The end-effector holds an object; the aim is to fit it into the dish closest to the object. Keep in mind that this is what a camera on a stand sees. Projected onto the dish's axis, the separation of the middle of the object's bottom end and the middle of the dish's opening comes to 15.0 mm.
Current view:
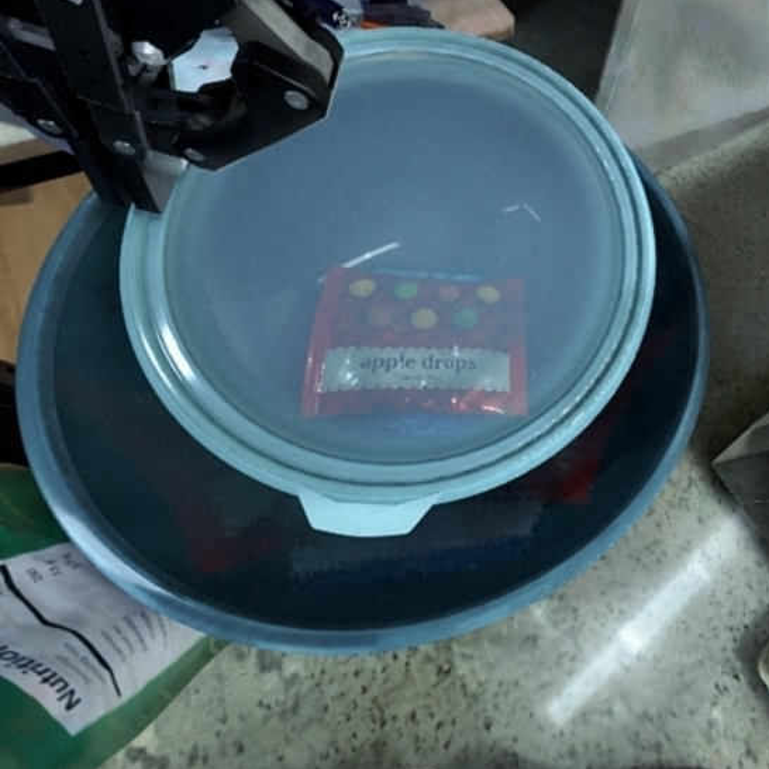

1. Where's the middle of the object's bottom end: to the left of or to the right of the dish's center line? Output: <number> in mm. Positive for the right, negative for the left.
0
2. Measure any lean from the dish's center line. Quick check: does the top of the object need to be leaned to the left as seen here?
No.
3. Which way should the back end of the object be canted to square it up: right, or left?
It should be canted right.
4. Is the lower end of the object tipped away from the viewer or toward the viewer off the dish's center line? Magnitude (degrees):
10° away
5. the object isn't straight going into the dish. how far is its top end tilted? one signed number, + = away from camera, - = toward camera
-10°
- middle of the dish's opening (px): (413, 263)
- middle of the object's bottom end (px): (409, 246)
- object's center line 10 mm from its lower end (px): (406, 237)
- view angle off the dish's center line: 32°
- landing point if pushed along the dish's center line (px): (413, 264)
